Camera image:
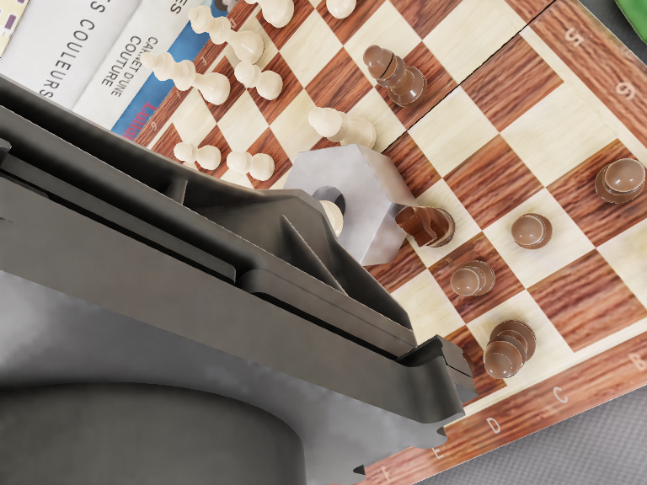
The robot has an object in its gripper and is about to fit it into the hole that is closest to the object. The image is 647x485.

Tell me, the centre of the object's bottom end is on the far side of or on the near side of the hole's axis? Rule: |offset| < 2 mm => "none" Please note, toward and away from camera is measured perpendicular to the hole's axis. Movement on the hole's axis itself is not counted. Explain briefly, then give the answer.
Leading end at x=325, y=221, hole at x=326, y=206
Gap along the axis ≈ 5.9 mm
Pushed straight in, it lands at x=331, y=222
Its miss has a component of 6.8 px to the near side
Scale that way ≈ 1.98 px/mm
Offset = 6.8 / 1.98 = 3.4 mm
Answer: Near side
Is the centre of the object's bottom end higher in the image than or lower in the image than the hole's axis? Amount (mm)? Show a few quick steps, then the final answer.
Leading end at x=325, y=221, hole at x=326, y=206
Gap along the axis ≈ 5.9 mm
Pushed straight in, it lands at x=331, y=222
Its miss has a component of 14.8 px toward the bottom of the picture
Scale that way ≈ 2.3 px/mm
Offset = 14.8 / 2.3 = 6.4 mm
Answer: Lower, 6.4 mm
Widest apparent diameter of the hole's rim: 43 px
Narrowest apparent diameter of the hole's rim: 36 px
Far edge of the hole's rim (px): x=309, y=205
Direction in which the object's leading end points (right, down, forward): [0.48, -0.08, 0.87]
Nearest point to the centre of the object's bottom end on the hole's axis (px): x=319, y=205
